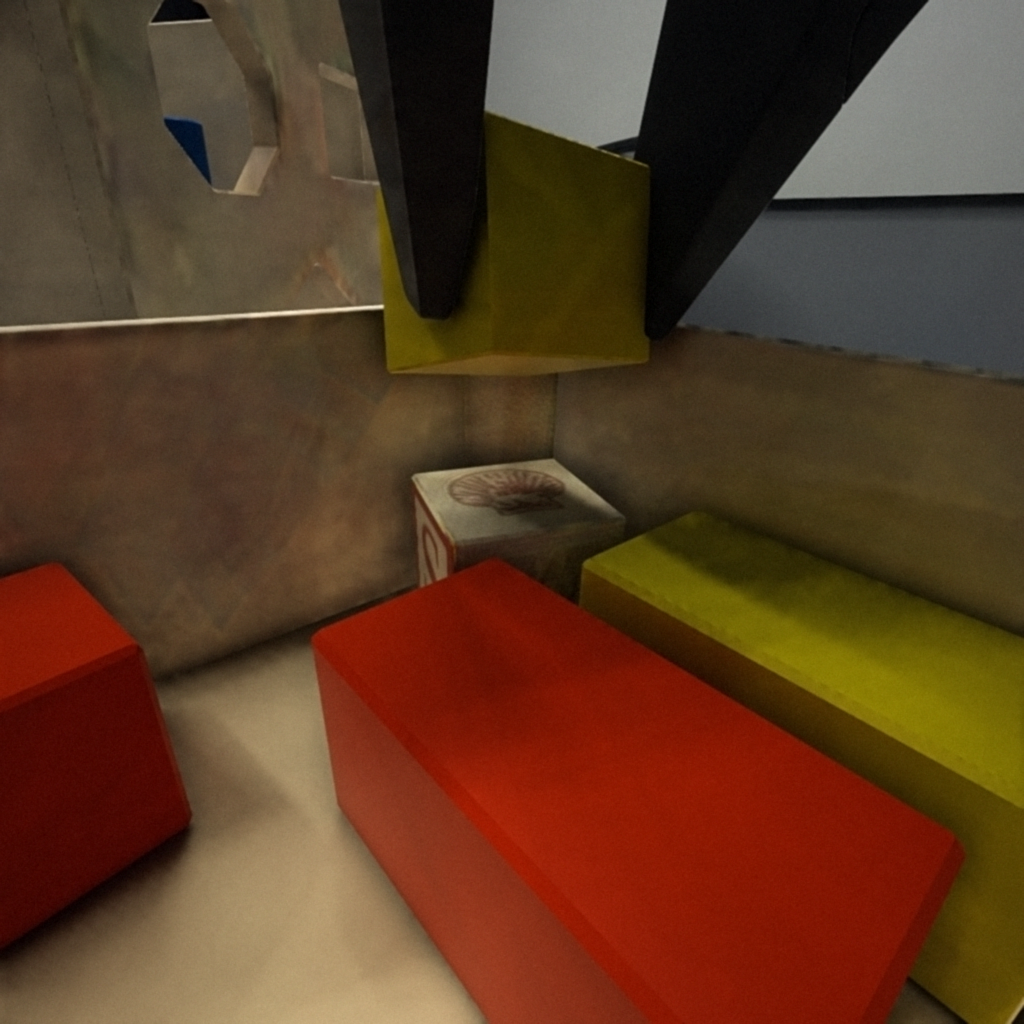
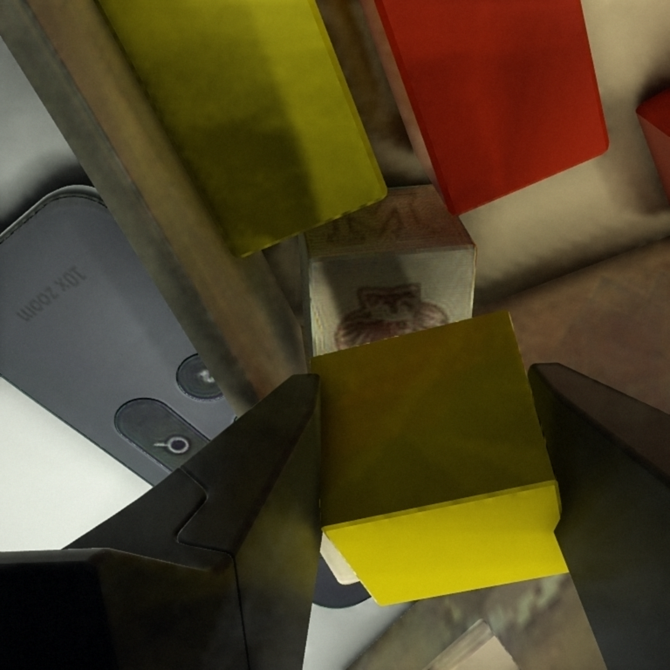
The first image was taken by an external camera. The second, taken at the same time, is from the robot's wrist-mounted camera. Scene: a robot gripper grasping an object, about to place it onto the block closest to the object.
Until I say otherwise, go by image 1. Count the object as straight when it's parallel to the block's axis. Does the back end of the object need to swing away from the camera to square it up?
No

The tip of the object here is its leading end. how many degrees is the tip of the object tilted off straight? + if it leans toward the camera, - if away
+16°

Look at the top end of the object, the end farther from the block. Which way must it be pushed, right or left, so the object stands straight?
Right

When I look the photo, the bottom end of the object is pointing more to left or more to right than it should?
right

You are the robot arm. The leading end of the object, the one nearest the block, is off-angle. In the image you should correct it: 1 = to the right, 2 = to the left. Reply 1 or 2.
2

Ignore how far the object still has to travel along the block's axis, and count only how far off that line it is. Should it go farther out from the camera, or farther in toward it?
Farther out from the camera, 2.9 mm.

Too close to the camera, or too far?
Too close.

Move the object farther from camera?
Yes
